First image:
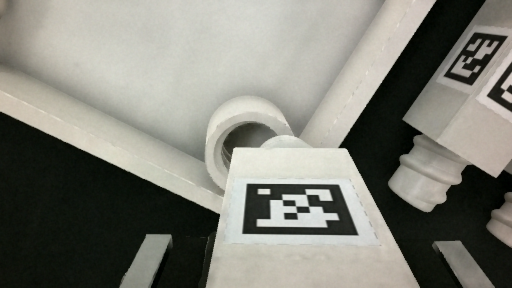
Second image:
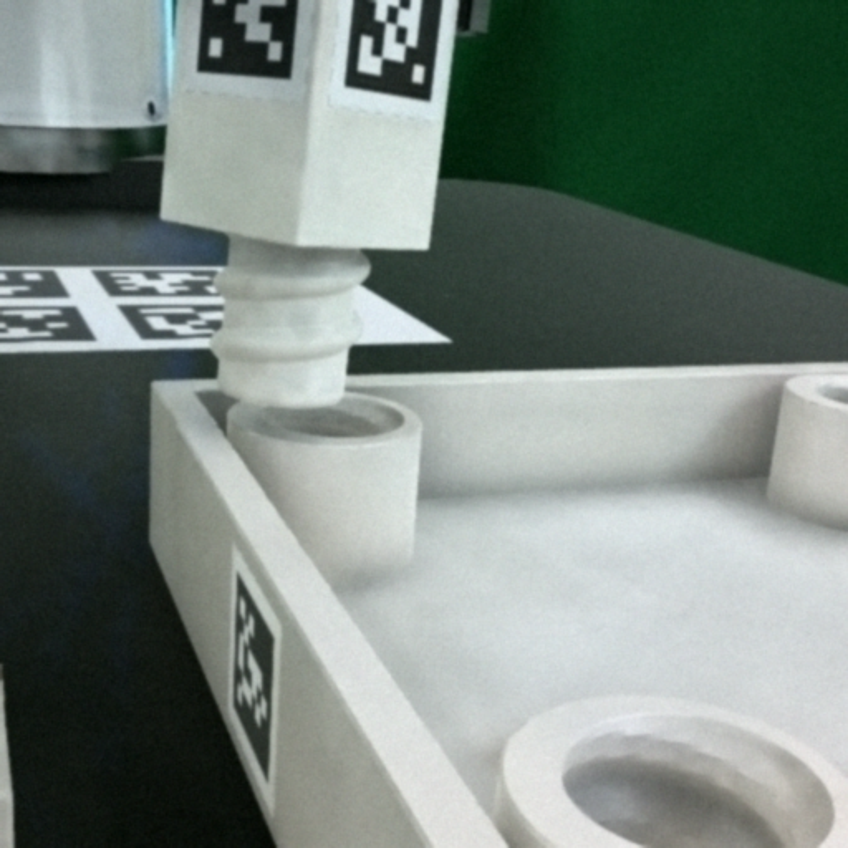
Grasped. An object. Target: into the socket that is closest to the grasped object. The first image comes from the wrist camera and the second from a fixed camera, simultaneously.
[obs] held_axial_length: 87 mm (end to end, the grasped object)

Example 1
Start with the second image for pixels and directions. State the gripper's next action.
Tilt the object's back end 3° left and 5° closer to the camera, pivoting on its leading end. Shift the object 8.8 mm right and 7.3 mm farther from the camera. Then guide it straight in.
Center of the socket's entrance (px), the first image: [249, 154]
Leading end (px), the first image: [284, 162]
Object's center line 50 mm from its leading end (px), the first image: [294, 250]
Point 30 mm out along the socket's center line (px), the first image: [256, 192]
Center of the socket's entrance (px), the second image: [332, 416]
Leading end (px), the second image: [279, 396]
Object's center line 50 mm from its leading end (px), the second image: [311, 74]
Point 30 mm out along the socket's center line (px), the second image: [342, 237]
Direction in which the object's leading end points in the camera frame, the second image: [-0.12, 0.97, 0.21]
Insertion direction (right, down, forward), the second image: [-0.07, 0.95, 0.29]
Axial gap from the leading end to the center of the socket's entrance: 5.1 mm
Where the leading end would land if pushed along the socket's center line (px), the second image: [278, 426]
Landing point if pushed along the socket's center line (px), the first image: [282, 156]
